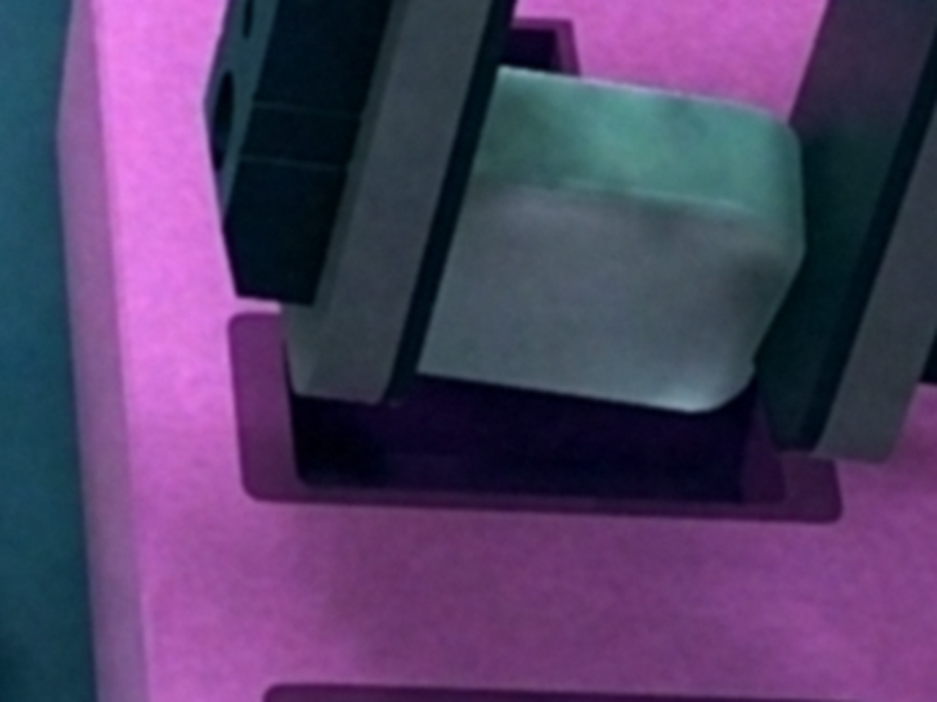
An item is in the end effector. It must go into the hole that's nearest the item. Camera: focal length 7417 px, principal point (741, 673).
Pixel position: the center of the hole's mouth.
(533, 416)
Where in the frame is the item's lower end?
(539, 332)
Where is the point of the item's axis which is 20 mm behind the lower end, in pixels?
(615, 150)
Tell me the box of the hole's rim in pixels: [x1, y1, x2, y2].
[281, 329, 789, 505]
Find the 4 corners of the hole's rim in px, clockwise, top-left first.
(281, 329), (761, 350), (789, 505), (297, 485)
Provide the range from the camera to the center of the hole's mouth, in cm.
49.5 cm
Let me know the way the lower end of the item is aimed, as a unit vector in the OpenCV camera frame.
[-0.27, 0.55, 0.79]
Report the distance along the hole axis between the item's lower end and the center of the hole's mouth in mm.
4 mm
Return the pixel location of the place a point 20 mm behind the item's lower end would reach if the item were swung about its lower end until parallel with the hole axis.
(581, 99)
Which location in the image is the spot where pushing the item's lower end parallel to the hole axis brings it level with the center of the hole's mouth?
(532, 373)
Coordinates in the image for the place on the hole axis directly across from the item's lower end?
(541, 375)
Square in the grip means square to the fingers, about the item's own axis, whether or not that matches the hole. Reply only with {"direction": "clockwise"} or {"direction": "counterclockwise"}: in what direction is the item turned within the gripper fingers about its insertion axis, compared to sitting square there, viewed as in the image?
{"direction": "clockwise"}
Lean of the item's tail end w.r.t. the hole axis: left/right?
Right
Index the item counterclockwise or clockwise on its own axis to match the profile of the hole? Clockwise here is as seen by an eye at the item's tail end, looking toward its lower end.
Counterclockwise
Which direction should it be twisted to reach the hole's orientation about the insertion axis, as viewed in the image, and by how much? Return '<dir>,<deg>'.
counterclockwise,2
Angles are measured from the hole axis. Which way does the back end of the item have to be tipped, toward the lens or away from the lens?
Away from the lens
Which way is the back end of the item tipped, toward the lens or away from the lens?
Toward the lens
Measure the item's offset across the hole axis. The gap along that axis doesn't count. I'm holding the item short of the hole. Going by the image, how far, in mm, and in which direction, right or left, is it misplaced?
1 mm, left
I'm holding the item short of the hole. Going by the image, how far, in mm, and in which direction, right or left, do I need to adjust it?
1 mm, right
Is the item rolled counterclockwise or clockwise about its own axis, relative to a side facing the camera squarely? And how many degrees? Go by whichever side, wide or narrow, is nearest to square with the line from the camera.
Counterclockwise, 19 deg
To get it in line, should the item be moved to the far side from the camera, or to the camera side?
To the camera side, 4 mm.
